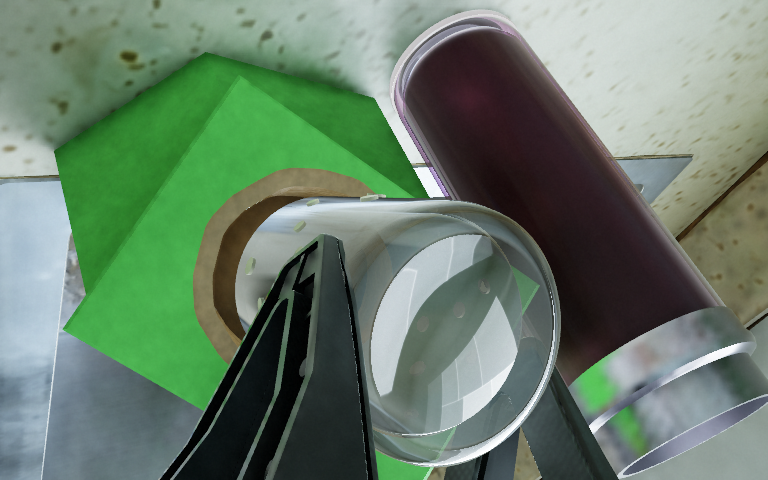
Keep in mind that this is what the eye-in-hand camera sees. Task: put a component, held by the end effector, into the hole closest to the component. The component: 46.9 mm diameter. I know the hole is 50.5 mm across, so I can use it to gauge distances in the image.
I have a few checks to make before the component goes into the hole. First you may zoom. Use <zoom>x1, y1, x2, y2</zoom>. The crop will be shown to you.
<zoom>150, 90, 540, 480</zoom>
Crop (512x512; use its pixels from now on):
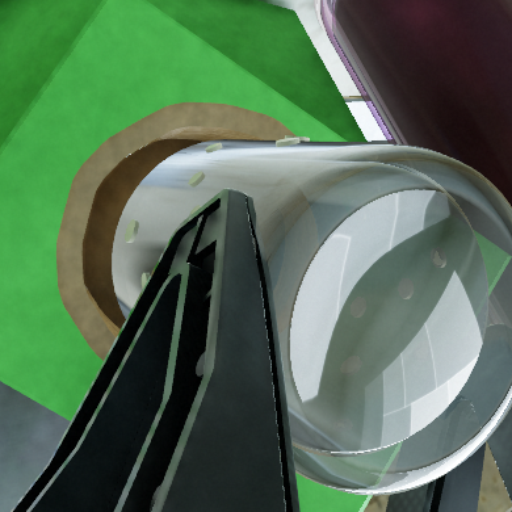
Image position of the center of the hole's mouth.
x=209, y=250
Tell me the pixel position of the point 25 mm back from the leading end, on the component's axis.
x=281, y=277
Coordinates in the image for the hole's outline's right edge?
x=329, y=248
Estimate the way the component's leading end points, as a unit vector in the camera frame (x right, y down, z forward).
[-0.47, -0.10, 0.88]
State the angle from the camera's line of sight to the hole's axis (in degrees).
10
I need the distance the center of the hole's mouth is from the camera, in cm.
19.1 cm
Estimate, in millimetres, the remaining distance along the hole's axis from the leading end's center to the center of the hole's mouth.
Unclear from nearly end-on: probably 4 to 24 mm. A look from the side would help.
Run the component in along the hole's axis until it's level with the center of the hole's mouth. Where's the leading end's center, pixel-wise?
x=209, y=250
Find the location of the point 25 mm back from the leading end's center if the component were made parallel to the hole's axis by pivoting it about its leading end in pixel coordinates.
x=249, y=262
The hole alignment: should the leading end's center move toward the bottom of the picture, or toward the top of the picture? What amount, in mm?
0.0 mm
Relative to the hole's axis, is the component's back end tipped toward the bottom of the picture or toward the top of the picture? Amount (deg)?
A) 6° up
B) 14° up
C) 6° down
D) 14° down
C
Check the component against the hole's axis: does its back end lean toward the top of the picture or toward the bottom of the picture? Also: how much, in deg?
6° down
